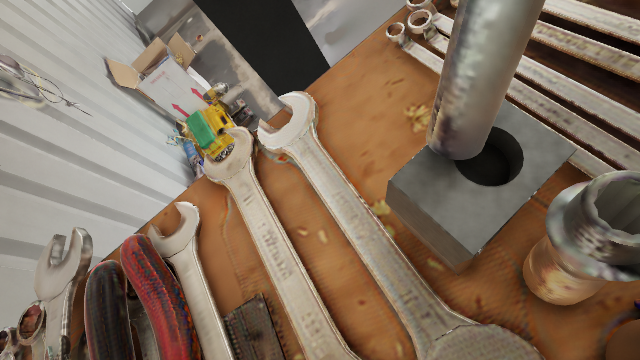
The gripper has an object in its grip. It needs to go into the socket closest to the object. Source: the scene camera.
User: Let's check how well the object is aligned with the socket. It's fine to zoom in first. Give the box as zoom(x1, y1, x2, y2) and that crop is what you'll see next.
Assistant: zoom(320, 0, 610, 290)
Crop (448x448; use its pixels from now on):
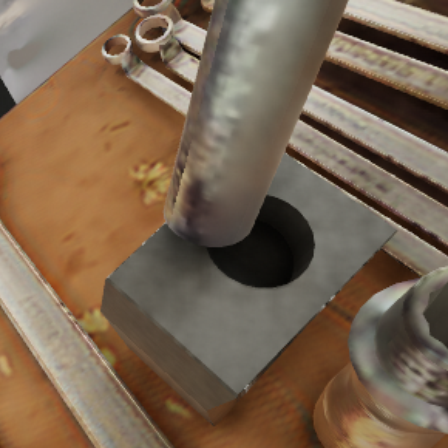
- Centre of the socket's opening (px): x=258, y=239
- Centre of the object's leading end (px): x=207, y=214
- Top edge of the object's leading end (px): x=198, y=185
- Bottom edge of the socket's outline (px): x=267, y=288
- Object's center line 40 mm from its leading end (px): x=262, y=48
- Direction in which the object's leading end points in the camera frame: [0.08, 0.61, 0.79]
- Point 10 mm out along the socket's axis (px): x=274, y=220
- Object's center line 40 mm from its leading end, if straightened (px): x=266, y=101
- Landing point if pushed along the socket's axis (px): x=204, y=221
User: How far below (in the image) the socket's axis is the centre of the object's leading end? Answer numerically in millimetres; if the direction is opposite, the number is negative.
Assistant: -5.3
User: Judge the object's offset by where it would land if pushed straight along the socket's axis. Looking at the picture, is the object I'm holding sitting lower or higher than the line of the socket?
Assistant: higher
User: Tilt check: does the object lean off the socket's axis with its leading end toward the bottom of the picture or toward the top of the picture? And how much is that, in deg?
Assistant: Down, 18°
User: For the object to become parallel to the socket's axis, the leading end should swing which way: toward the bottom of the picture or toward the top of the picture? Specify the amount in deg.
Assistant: Up, 18°
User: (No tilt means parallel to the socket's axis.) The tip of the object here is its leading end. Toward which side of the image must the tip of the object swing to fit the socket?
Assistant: Right
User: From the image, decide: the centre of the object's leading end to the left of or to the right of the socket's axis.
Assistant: Left
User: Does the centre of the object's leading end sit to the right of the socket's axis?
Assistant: No
